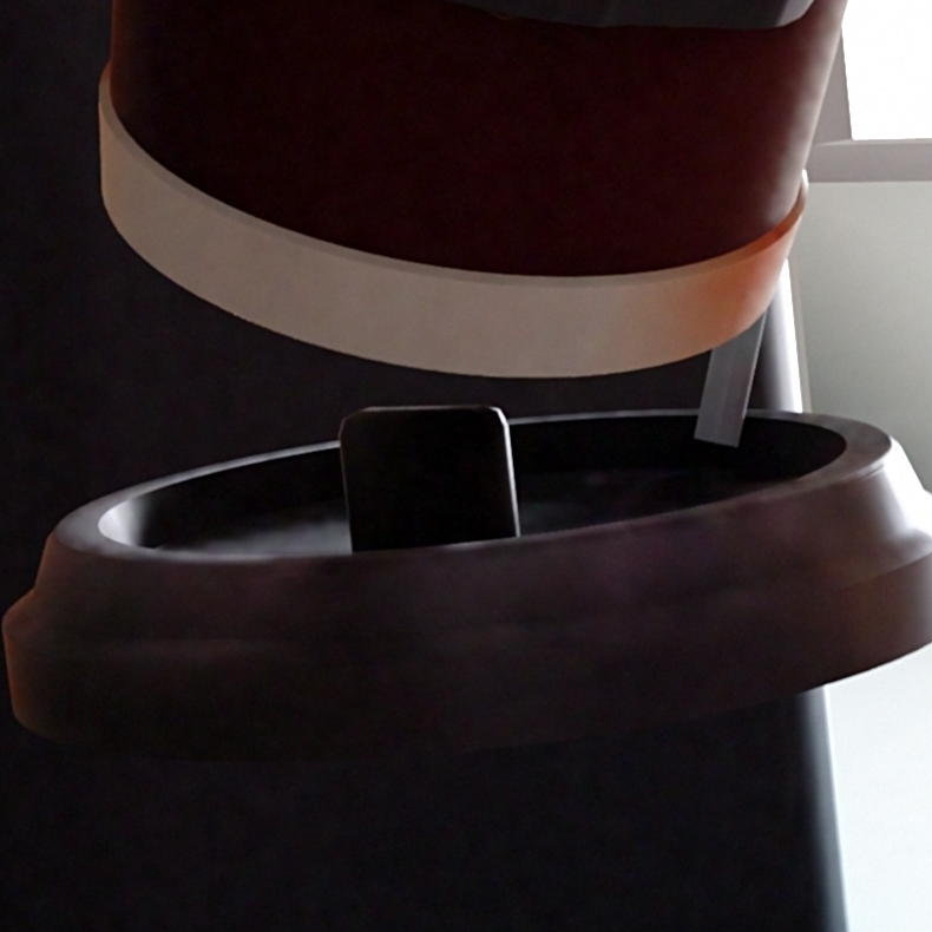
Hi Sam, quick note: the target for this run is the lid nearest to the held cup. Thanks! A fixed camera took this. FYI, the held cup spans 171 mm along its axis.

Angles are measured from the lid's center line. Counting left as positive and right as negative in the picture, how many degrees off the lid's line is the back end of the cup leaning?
-13.8°
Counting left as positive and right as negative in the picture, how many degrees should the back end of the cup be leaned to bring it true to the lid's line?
13.8°
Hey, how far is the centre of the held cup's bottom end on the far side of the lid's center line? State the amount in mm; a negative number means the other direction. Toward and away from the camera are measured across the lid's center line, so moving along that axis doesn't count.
+0.1
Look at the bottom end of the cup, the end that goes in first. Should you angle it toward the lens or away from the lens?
toward
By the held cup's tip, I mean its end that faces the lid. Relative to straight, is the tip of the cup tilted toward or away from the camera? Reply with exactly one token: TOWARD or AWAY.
AWAY
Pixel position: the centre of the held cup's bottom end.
(442, 227)
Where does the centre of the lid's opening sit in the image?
(474, 479)
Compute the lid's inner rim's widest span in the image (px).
749
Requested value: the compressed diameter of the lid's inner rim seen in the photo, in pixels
113
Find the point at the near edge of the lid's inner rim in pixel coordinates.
(481, 541)
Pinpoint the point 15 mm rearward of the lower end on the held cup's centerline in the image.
(464, 80)
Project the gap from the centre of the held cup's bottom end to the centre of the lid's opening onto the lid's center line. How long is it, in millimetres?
24.2 mm
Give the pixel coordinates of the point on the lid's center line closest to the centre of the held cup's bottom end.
(446, 227)
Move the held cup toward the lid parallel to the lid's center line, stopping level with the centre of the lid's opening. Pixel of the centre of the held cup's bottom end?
(469, 479)
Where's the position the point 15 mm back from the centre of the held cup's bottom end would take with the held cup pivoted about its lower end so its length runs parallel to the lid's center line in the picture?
(424, 68)
